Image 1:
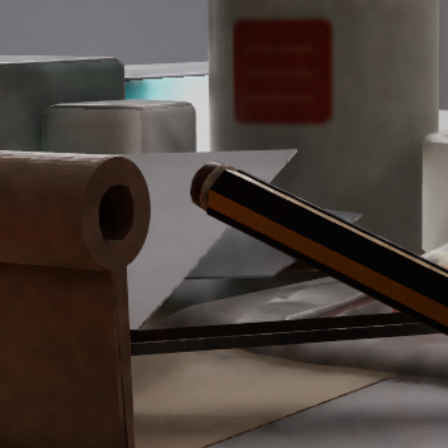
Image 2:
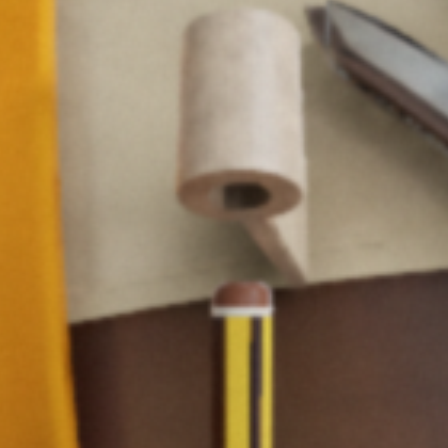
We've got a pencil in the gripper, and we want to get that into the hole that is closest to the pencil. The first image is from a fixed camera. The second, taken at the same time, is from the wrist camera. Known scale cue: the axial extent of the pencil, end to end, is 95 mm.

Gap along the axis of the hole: 13 mm

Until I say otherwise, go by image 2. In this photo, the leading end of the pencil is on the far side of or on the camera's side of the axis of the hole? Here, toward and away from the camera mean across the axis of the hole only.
Camera's side

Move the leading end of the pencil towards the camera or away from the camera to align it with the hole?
Away

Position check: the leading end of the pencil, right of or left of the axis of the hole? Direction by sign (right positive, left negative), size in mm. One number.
0

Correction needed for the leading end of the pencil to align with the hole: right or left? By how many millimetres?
0 mm
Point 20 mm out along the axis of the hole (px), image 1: (239, 221)
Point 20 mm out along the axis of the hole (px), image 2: (239, 349)

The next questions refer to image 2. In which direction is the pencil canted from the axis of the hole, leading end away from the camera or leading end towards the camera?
Towards
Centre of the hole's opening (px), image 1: (116, 213)
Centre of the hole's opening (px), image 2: (239, 196)
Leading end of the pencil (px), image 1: (201, 180)
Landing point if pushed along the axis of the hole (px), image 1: (121, 176)
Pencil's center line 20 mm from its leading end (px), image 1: (318, 238)
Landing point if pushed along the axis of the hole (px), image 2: (242, 179)
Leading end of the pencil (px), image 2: (242, 281)
